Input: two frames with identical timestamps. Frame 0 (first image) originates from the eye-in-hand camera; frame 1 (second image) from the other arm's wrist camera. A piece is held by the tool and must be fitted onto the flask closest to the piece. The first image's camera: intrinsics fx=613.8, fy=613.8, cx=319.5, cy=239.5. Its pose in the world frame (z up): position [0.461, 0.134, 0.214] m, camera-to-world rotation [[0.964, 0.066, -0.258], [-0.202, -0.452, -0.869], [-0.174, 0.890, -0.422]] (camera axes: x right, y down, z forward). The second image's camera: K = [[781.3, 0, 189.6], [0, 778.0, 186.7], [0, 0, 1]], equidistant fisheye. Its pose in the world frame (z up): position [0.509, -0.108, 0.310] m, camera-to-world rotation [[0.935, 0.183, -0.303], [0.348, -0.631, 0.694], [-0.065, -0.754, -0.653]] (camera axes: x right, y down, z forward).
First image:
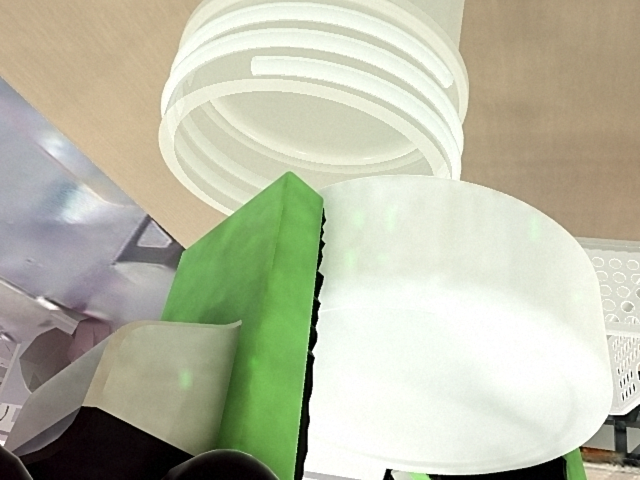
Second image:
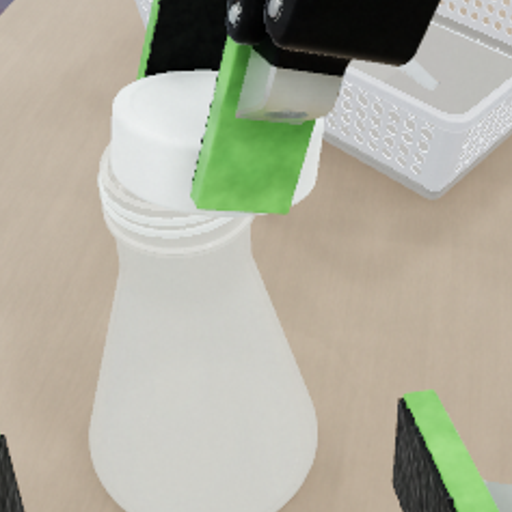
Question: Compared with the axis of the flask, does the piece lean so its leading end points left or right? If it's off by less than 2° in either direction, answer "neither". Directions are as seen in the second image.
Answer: left

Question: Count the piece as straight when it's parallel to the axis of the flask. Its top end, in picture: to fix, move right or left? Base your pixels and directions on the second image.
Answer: left

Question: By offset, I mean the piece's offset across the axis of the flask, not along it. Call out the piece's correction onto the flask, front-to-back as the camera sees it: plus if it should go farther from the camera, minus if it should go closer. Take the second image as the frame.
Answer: +20.8 mm

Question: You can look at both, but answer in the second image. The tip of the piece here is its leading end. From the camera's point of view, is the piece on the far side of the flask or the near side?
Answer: The near side

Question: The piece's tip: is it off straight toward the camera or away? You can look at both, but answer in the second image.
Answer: Toward, by 13°.

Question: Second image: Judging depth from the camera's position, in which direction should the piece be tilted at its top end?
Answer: Toward the camera's position
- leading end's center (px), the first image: (414, 296)
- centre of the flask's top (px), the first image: (302, 176)
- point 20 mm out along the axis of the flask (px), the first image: (276, 295)
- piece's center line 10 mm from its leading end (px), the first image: (408, 350)
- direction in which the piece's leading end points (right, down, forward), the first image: [0.18, -0.75, 0.64]
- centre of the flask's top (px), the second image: (176, 158)
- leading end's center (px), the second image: (213, 168)
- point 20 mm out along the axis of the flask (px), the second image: (170, 103)
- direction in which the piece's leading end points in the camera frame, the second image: [-0.06, 0.88, 0.47]
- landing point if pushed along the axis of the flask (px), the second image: (215, 202)
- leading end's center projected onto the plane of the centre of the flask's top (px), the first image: (422, 228)

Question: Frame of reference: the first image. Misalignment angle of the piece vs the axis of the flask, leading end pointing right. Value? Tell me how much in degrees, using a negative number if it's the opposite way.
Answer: +1

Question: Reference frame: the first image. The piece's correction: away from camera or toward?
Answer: Toward the camera.

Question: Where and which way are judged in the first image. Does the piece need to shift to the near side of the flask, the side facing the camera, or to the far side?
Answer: near
